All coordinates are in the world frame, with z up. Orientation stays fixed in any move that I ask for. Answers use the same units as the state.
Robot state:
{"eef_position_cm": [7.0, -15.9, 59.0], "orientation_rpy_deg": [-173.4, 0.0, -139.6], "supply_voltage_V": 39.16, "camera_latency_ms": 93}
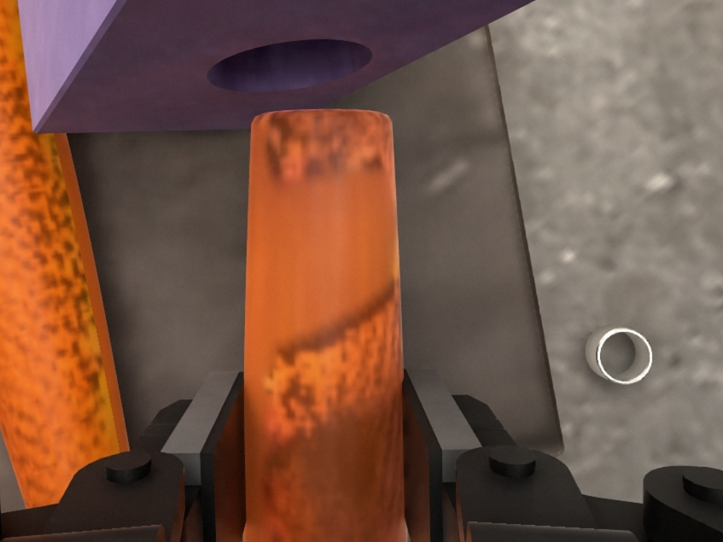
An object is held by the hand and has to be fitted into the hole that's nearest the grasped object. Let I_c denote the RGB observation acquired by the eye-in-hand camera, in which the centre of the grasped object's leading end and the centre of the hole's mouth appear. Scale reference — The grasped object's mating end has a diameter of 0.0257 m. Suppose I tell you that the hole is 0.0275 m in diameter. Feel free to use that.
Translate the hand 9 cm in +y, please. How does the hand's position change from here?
[0.0, 9.0, 0.0]

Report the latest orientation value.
[-173.4, 0.0, -139.6]
